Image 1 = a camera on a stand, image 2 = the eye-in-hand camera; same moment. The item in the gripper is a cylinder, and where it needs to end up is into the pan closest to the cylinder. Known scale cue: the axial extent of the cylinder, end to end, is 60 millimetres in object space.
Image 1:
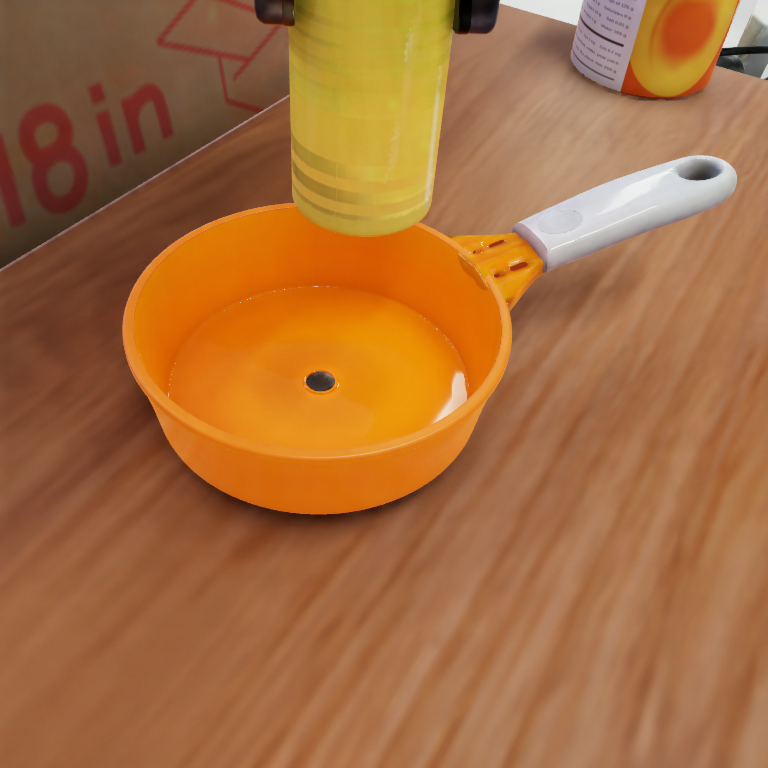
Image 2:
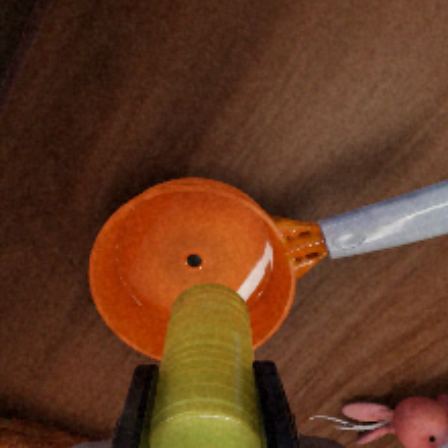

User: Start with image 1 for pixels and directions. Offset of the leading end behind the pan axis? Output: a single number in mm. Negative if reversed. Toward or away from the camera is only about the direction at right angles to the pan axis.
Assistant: 4

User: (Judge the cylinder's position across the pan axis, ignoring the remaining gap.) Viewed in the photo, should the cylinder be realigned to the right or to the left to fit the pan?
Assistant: Left
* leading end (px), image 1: [362, 196]
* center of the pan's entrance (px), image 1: [321, 308]
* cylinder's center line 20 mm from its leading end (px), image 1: [366, 108]
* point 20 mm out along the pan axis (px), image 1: [322, 237]
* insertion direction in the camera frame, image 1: [-0.07, 0.70, 0.72]
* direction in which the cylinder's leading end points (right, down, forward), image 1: [-0.06, 0.69, 0.72]
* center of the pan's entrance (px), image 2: [191, 285]
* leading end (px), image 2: [209, 316]
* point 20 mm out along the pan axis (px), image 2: [188, 311]
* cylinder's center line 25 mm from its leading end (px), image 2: [207, 361]
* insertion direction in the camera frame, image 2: [0.05, -0.46, 0.88]
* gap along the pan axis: 28 mm
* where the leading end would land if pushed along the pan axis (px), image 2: [210, 279]
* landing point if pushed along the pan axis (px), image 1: [356, 300]

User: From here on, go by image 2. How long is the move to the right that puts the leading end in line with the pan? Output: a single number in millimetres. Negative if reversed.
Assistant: -8

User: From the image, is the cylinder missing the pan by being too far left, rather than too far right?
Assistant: No

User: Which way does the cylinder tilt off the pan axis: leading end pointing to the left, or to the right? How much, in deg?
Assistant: 0°
